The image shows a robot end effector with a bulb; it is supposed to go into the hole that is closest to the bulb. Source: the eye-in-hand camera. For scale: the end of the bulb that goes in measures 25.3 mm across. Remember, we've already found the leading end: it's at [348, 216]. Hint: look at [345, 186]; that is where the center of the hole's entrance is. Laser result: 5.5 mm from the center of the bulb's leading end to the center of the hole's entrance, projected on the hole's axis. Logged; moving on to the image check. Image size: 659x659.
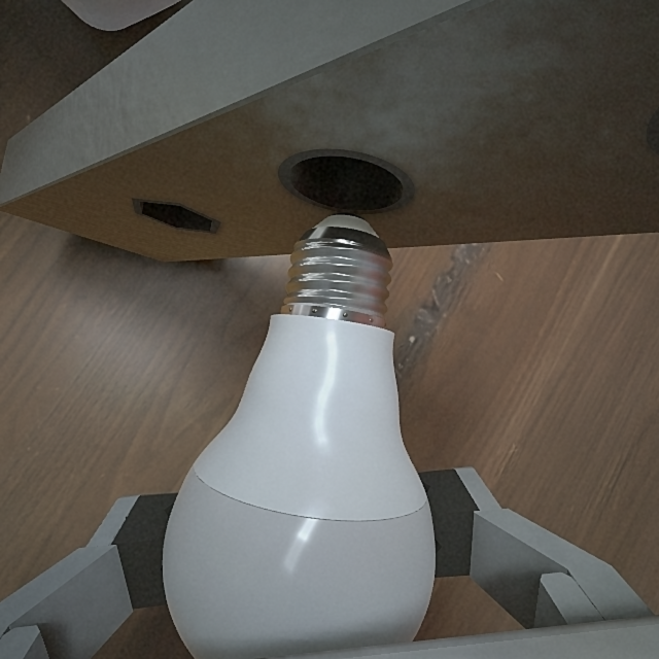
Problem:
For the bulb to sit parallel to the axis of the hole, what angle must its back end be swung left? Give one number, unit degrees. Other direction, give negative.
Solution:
0
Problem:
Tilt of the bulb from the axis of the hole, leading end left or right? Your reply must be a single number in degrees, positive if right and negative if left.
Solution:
0
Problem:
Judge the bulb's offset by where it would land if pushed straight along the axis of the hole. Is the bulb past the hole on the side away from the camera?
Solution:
Yes
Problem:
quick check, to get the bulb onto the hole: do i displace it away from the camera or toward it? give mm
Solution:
toward the camera, 4 mm
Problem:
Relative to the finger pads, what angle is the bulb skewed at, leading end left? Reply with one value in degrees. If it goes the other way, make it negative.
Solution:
-12
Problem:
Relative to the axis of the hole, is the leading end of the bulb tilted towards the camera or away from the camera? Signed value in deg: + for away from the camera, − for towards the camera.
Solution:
0
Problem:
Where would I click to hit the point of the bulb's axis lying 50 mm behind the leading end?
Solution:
[319, 418]
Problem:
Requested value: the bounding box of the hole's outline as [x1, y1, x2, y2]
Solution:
[288, 156, 403, 210]
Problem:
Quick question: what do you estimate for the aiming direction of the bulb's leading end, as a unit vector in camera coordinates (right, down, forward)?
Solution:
[0.14, -0.99, 0.08]
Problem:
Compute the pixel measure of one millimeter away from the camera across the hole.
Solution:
1.9
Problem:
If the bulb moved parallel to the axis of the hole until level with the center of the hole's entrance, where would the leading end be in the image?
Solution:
[351, 194]
